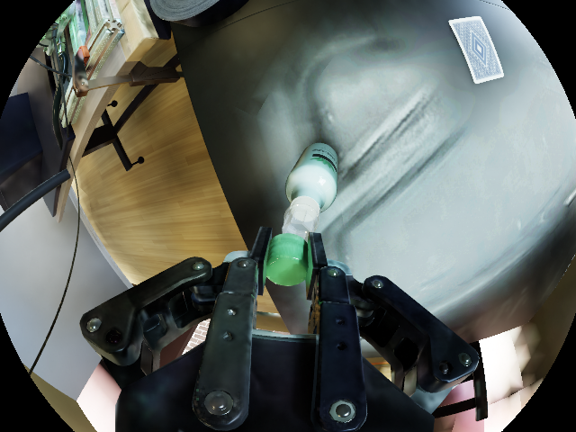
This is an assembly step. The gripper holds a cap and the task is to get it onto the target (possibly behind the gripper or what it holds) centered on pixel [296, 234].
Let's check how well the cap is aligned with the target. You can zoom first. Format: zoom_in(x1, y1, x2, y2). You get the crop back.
zoom_in(260, 200, 360, 300)
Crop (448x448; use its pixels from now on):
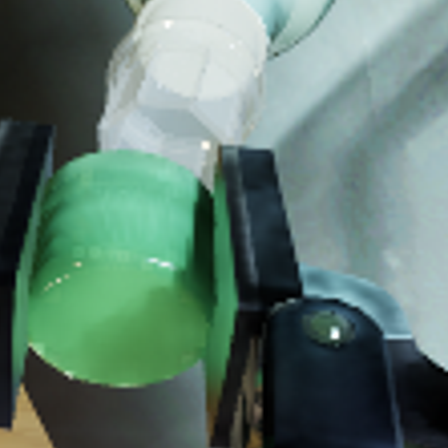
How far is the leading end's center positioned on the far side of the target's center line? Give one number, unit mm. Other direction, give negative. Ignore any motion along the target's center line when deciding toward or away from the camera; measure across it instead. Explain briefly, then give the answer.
Leading end at (125, 220), target at (165, 155)
Gap along the axis ≈ 11.9 mm
Pushed straight on, it lands at (143, 167)
Its miss has a component of 17.7 px further from the camera
Scale that way ≈ 5.32 px/mm
Offset = 17.7 / 5.32 = 3.3 mm
=> 3.3
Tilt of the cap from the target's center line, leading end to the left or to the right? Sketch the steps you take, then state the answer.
Leading end at (125, 220)
10 mm back along its center line: (122, 273)
If it were straight, that would be at (107, 271)
The difference has a component of 14.3 px to the right
At about 7.82 px/mm, that's 14.3 / 7.82 = 1.8 mm
Its rear end leans asin(1.8 / 10) = 10° that way, so its leading end points to the left
=> Left
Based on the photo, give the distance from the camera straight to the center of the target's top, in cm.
13.5 cm
